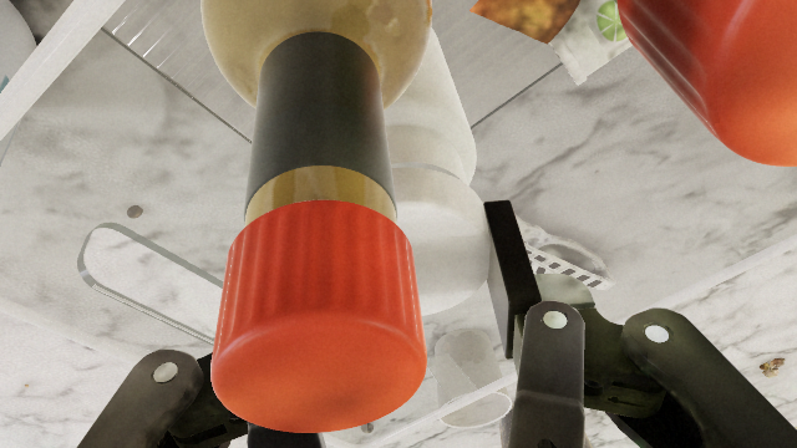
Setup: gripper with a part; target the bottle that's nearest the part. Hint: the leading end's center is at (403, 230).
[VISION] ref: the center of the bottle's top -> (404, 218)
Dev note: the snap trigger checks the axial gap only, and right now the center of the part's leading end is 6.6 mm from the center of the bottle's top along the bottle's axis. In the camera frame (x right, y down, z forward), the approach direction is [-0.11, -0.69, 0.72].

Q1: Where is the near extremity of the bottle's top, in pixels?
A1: (395, 163)
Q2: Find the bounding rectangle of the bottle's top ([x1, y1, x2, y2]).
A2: [333, 162, 473, 265]
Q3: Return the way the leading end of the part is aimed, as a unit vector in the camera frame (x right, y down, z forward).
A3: [-0.05, -0.71, 0.70]
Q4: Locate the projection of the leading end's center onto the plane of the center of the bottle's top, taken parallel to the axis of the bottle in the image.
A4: (400, 214)
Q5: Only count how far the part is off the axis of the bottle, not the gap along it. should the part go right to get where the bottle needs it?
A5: yes
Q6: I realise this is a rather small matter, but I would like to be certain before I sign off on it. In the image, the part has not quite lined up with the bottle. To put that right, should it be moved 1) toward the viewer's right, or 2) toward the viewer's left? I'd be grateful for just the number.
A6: 1
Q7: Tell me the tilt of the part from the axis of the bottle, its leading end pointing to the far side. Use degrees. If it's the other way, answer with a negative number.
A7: -1
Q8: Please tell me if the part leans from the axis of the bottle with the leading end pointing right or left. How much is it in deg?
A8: right, 4°
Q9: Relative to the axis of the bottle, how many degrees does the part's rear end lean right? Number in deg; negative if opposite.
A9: -4
